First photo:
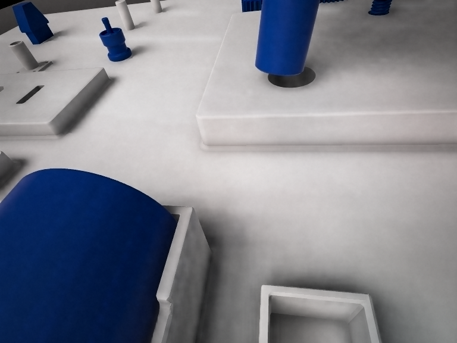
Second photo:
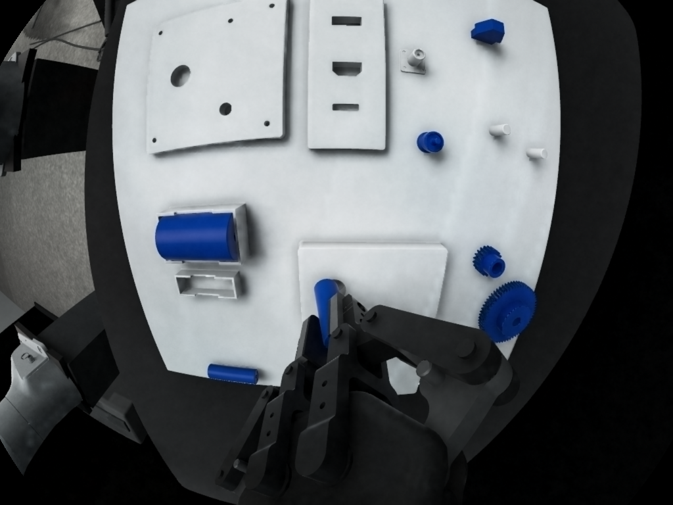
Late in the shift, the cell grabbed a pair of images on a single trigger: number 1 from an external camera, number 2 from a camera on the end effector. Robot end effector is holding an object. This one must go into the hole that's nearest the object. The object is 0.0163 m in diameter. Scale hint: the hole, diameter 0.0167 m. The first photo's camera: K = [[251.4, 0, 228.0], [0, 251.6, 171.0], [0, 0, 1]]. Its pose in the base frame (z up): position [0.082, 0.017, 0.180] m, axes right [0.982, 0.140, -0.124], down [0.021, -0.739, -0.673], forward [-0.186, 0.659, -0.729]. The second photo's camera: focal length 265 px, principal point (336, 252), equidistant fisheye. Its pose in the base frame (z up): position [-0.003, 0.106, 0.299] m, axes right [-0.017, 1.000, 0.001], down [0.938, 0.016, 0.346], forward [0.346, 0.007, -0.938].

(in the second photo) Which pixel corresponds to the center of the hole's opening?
(334, 290)
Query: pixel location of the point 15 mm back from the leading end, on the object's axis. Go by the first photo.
(287, 16)
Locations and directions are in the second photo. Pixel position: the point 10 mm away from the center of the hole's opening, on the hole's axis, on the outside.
(333, 297)
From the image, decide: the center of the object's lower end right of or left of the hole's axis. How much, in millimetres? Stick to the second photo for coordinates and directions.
left, 5.8 mm
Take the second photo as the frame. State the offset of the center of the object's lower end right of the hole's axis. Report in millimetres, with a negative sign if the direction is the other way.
-5.8
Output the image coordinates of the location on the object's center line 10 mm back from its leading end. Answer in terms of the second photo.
(327, 297)
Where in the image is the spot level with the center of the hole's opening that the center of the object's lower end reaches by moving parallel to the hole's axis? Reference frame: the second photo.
(326, 284)
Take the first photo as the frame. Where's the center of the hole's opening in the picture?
(291, 75)
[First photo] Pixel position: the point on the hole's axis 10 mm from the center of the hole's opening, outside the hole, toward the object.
(293, 47)
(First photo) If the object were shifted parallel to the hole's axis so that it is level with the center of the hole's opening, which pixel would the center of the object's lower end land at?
(278, 83)
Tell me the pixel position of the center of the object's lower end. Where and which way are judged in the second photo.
(325, 288)
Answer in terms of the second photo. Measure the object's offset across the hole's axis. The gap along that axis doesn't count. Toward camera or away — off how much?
4.4 mm toward the camera.
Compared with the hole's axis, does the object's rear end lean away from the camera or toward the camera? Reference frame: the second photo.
away
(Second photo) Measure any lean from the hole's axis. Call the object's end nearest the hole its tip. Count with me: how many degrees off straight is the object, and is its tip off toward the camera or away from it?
9 degrees, toward the camera.
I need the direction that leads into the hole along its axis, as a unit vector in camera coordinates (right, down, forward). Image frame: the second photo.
[0.00, -0.35, 0.94]
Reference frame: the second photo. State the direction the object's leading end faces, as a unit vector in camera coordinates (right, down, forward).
[-0.17, -0.49, 0.86]
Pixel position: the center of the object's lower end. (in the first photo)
(278, 68)
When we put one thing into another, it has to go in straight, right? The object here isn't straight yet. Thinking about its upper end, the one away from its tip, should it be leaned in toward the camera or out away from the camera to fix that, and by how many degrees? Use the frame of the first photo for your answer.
In toward the camera, 10 degrees.
